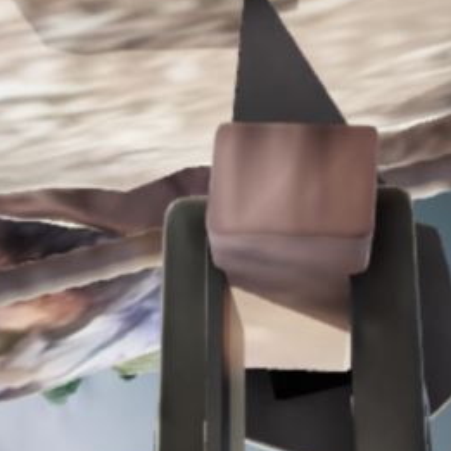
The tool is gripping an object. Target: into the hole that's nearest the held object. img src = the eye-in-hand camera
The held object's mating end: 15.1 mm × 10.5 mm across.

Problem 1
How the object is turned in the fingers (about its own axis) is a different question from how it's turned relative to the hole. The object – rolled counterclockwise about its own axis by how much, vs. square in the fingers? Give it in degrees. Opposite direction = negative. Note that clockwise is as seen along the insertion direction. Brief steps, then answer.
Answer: Across its leading end, its midline runs from (235, 328) to (352, 334)
Square in the fingers, that would run from (235, 332) to (352, 330)
So it's rolled about 4° clockwise
=> -4
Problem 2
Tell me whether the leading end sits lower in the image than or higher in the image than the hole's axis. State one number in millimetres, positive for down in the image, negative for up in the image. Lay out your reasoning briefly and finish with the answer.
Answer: Leading end at (293, 331), hole at (332, 328)
Gap along the axis ≈ 2.6 mm
Pushed straight in, it lands at (293, 333)
Its miss has a component of 4.9 px down in the image
Scale that way ≈ 8.03 px/mm
Offset = 4.9 / 8.03 = 0.6 mm
=> 0.6
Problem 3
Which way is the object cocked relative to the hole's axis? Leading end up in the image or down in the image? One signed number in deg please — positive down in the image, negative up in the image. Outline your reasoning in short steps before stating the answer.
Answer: Leading end at (293, 331)
50 mm back along its center line: (285, 189)
If it were straight, that would be at (283, 267)
The difference has a component of 79.3 px up in the image
At about 11.36 px/mm, that's 79.3 / 11.36 = 7.0 mm
Its rear end leans asin(7.0 / 50) = 8° that way, so its leading end points down in the image
=> 8
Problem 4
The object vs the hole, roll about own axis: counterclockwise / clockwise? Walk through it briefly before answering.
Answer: Across its leading end, its midline runs from (235, 328) to (352, 334)
Matched to the hole, that would run from (236, 343) to (350, 318)
So it's rolled about 15° clockwise
=> Clockwise
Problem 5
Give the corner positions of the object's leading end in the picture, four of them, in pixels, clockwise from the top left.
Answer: (237, 289), (353, 294), (351, 374), (232, 368)
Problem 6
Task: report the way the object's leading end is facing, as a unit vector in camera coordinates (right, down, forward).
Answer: [0.06, 0.41, 0.91]
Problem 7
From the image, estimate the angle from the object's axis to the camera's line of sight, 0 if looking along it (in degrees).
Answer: 14°
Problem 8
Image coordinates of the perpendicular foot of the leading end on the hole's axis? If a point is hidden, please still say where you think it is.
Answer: (332, 326)
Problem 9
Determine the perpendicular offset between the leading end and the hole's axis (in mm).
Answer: 4.9 mm
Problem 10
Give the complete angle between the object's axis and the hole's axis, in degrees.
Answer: 8°
